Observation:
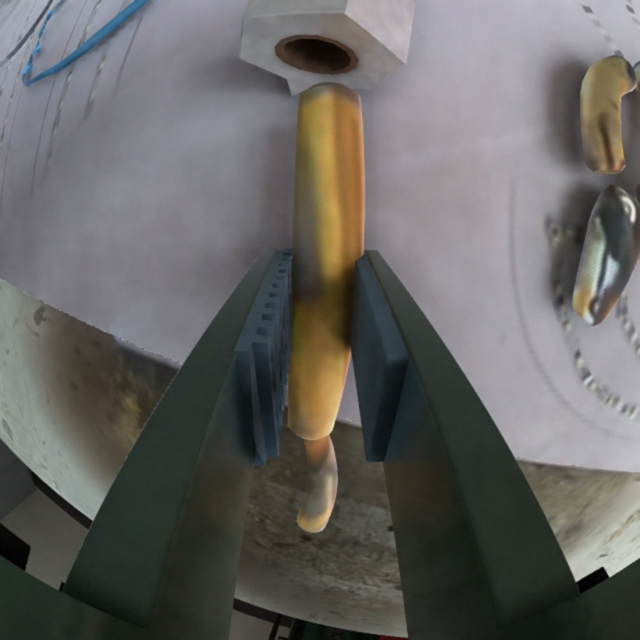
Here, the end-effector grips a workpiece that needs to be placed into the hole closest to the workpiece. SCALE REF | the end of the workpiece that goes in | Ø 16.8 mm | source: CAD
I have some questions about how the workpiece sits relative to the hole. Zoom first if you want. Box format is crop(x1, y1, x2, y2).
crop(180, 0, 510, 330)
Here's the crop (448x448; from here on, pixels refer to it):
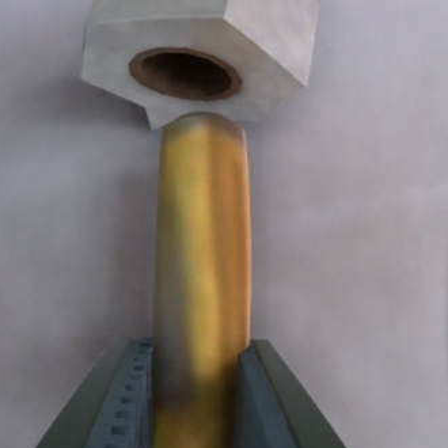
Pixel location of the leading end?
(205, 122)
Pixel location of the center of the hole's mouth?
(184, 76)
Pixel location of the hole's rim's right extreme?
(231, 85)
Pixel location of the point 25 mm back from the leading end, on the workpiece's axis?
(198, 242)
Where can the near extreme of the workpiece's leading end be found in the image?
(209, 107)
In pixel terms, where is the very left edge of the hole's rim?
(137, 69)
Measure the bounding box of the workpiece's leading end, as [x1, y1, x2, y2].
[170, 107, 240, 135]
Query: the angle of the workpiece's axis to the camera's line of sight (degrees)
65
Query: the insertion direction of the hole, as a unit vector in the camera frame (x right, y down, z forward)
[0.18, -0.94, -0.29]
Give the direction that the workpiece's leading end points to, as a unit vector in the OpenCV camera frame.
[0.05, -0.96, -0.28]
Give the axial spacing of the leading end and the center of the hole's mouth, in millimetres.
7.3
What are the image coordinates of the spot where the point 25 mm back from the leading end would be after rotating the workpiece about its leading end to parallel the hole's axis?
(181, 241)
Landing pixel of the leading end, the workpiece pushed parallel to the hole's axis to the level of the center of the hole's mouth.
(211, 91)
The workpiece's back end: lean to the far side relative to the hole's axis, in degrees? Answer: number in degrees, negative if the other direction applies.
-2
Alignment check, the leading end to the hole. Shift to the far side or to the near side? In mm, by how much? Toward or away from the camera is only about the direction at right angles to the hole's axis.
4.3 mm to the near side
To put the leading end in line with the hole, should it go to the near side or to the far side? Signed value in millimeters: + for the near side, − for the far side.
4.3
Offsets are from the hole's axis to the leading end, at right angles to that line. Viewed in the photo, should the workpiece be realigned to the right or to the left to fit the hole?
Left
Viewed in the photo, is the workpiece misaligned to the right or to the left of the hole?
Right
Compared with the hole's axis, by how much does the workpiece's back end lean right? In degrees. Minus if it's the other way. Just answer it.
7
